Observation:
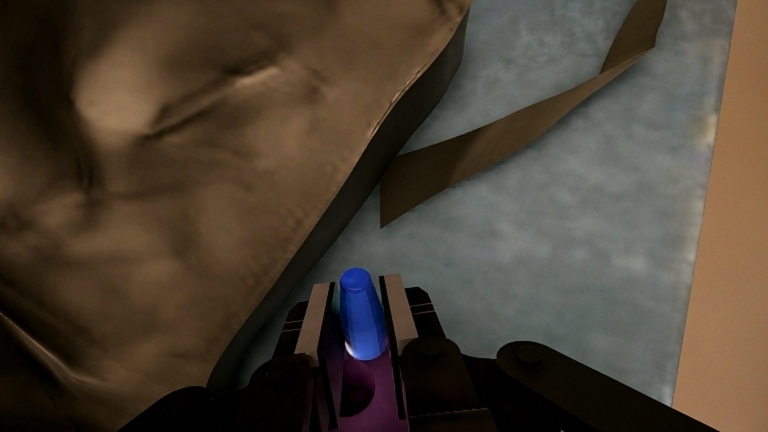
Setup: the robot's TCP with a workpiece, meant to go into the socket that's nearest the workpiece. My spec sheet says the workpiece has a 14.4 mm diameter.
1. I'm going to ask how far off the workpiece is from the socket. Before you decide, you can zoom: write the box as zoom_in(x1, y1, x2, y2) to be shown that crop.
zoom_in(230, 182, 480, 432)
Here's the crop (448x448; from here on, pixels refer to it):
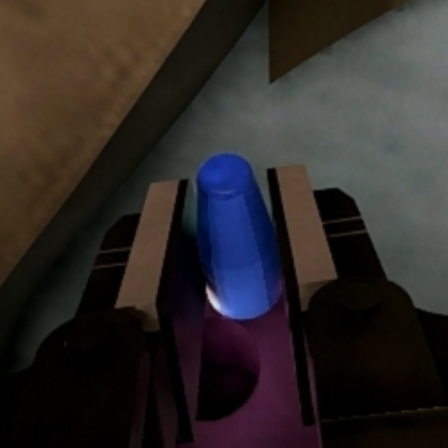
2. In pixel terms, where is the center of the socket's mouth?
[209, 366]
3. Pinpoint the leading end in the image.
[244, 284]
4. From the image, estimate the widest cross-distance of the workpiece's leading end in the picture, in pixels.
77
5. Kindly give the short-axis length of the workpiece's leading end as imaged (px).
69
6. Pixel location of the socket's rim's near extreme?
[220, 419]
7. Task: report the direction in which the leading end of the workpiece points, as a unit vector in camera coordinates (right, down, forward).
[0.07, 0.75, 0.66]
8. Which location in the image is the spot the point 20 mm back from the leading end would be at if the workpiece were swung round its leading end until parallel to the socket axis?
[233, 223]
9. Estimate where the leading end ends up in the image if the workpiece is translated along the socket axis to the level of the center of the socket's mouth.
[247, 300]
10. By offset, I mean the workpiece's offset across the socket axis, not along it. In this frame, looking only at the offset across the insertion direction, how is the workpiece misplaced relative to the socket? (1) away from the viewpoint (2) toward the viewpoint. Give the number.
1
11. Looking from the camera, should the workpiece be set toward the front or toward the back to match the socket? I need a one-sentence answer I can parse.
It should be set toward the front.
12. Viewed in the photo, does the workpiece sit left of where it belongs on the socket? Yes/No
No
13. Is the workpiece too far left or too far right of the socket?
right
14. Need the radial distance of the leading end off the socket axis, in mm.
14
